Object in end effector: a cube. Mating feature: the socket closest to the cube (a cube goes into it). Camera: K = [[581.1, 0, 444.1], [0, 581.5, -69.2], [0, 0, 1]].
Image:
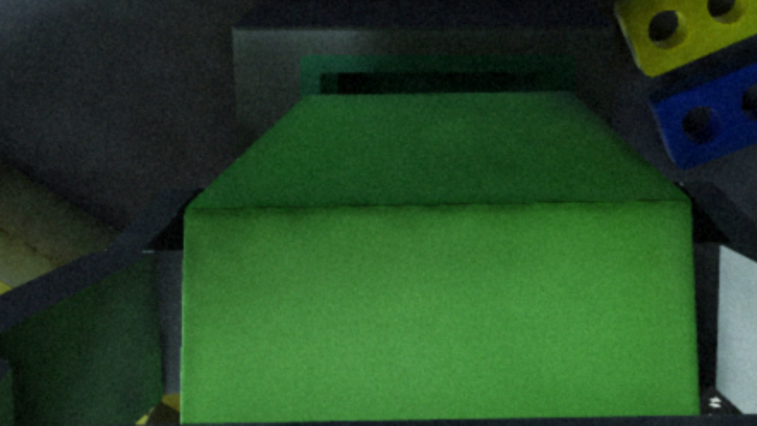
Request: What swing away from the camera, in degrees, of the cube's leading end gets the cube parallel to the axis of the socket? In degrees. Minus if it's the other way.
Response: -11
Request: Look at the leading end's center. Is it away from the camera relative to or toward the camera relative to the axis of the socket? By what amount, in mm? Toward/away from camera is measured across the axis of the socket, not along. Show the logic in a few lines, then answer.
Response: Leading end at (439, 220), socket at (438, 175)
Gap along the axis ≈ 24.4 mm
Pushed straight in, it lands at (438, 161)
Its miss has a component of 13.7 px toward the camera
Scale that way ≈ 3.63 px/mm
Offset = 13.7 / 3.63 = 3.8 mm
Final answer: 3.8 mm toward
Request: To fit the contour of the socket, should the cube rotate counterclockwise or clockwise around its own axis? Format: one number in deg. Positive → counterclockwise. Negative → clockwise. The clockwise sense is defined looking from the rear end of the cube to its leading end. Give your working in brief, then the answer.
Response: Across its leading end, its midline runs from (302, 222) to (574, 217)
Matched to the socket, that would run from (302, 220) to (574, 219)
So it's rolled about 1° counterclockwise
Final answer: -1
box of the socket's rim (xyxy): [319, 72, 556, 274]
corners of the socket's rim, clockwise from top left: (319, 72), (556, 72), (550, 272), (324, 274)
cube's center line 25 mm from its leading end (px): (440, 281)
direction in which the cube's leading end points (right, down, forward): [-0.01, 0.07, 1.00]
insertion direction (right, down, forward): [-0.02, -0.13, 0.99]
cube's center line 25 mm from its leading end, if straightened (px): (441, 309)
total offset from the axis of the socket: 3.8 mm
